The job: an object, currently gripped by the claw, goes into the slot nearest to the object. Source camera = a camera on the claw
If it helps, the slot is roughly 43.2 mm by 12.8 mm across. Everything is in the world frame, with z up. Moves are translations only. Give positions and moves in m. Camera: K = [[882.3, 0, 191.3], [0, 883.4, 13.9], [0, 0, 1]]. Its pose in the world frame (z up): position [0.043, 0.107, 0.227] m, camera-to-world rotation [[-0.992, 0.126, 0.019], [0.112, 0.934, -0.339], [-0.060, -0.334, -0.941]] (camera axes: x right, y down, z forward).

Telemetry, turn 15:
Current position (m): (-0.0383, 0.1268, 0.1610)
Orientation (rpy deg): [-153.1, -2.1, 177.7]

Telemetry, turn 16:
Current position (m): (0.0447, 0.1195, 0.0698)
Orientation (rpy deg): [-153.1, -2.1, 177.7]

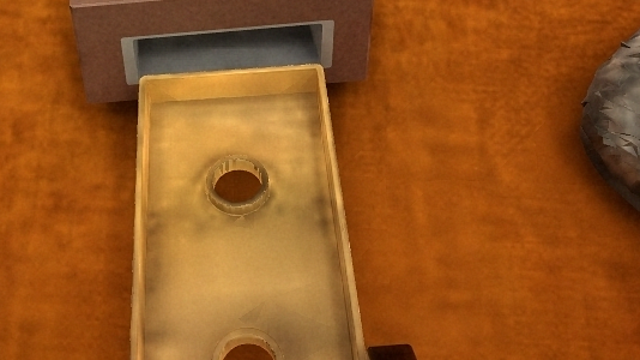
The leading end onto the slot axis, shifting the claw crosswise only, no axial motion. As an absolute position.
(0.0444, 0.1197, 0.0695)
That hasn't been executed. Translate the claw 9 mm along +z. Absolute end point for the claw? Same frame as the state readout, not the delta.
(0.0447, 0.1195, 0.0788)
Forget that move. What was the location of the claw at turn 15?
(-0.0383, 0.1268, 0.1610)
